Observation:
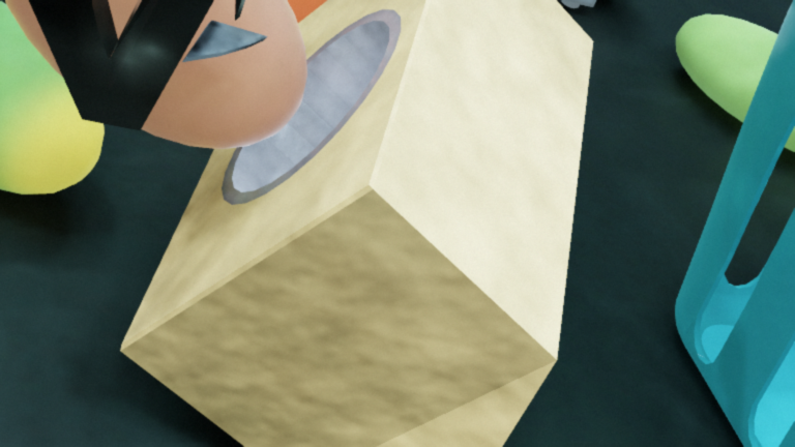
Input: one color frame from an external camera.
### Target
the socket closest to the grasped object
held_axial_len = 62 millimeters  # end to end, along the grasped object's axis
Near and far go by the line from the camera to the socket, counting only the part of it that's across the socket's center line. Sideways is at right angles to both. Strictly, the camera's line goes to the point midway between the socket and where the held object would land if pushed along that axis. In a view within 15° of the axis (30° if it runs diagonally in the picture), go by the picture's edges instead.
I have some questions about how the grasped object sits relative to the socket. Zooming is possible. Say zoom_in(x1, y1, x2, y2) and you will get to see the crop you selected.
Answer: zoom_in(130, 0, 480, 350)
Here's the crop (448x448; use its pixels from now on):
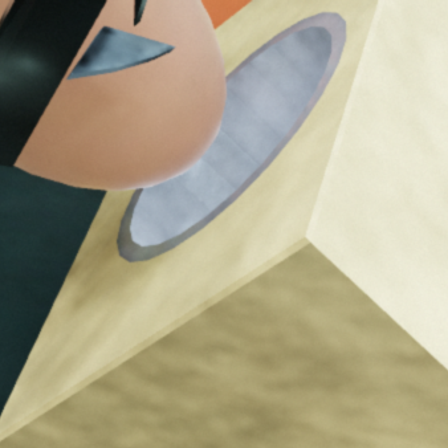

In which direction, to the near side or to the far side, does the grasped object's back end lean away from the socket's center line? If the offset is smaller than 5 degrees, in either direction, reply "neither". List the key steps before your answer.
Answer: Leading end at (204, 151)
10 mm back along its center line: (150, 107)
If it were straight, that would be at (153, 104)
The difference has a component of 0.7 px to the far side
At about 1.67 px/mm, that's 0.7 / 1.67 = 0.4 mm
Its back end leans asin(0.4 / 10) = 2° that way, so its leading end points to the near side
=> neither

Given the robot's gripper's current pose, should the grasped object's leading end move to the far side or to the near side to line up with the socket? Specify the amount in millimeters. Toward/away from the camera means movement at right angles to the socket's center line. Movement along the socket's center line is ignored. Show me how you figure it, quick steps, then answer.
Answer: Leading end at (204, 151), socket at (228, 133)
Gap along the axis ≈ 2.8 mm
Pushed straight in, it lands at (218, 164)
Its miss has a component of 13.2 px to the near side
Scale that way ≈ 1.93 px/mm
Offset = 13.2 / 1.93 = 6.8 mm
=> Far side, 6.8 mm

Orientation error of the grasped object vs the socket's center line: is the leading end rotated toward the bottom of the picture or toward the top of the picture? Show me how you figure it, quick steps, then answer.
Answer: Leading end at (204, 151)
10 mm back along its center line: (150, 107)
If it were straight, that would be at (153, 104)
The difference has a component of 4.7 px toward the bottom of the picture
At about 7.13 px/mm, that's 4.7 / 7.13 = 0.7 mm
Its back end leans asin(0.7 / 10) = 4° that way, so its leading end points toward the top of the picture
=> Up

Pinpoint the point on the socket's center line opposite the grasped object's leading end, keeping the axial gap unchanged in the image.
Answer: (215, 121)
